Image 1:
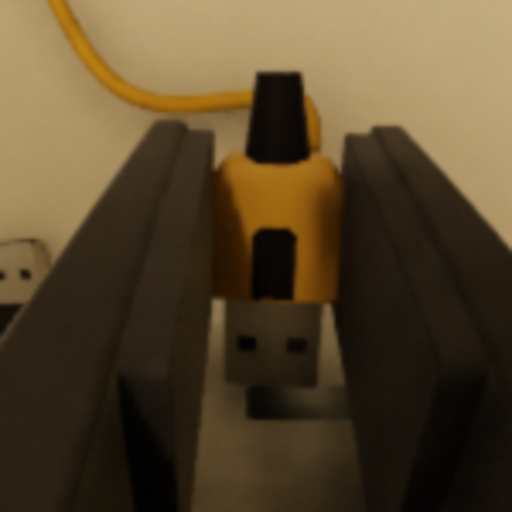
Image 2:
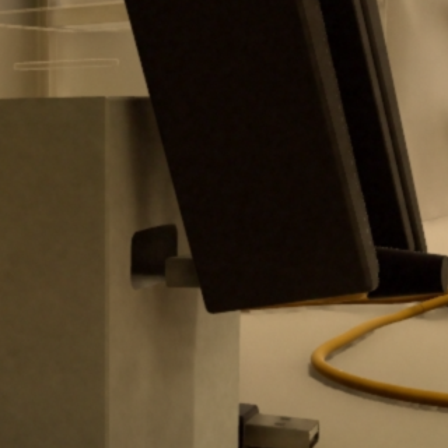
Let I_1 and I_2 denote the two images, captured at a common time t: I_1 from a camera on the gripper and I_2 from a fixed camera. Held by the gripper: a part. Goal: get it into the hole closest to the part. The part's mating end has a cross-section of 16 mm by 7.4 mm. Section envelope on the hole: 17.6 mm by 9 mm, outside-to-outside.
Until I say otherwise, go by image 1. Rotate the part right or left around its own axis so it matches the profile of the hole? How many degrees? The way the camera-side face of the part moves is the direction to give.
1.8° right
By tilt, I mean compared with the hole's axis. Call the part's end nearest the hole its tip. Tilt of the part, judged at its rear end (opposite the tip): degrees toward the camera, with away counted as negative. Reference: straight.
3.0°
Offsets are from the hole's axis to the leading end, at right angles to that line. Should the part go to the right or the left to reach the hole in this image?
The right
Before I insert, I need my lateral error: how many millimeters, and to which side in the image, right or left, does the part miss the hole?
5 mm, left
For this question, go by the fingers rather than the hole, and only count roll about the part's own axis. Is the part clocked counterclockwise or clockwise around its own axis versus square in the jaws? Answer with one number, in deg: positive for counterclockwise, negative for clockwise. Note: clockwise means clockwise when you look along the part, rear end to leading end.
-5.5
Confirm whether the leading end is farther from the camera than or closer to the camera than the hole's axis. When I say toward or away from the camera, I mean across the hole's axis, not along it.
Farther
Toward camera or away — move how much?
3 mm toward the camera.
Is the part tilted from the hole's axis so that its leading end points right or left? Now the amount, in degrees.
1.8° left
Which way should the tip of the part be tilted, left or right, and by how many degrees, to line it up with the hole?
Right, 1.8 degrees
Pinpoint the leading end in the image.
(271, 377)
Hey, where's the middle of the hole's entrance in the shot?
(311, 402)
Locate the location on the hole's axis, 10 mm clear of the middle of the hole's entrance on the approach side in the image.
(313, 331)
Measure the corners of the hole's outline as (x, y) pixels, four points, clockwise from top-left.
(245, 384), (376, 384), (384, 418), (239, 419)
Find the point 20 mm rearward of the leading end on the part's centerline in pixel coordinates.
(275, 233)
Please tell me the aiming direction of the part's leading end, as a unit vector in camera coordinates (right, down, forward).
[0.00, 0.99, 0.17]
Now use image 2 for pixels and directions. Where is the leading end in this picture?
(181, 269)
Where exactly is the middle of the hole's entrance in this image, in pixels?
(155, 255)
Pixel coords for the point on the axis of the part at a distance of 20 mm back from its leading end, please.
(307, 271)
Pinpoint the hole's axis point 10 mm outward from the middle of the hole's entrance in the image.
(217, 259)
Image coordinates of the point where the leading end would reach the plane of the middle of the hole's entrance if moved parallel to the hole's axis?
(168, 268)
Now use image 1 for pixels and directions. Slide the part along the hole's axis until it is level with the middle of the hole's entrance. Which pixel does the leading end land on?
(271, 391)
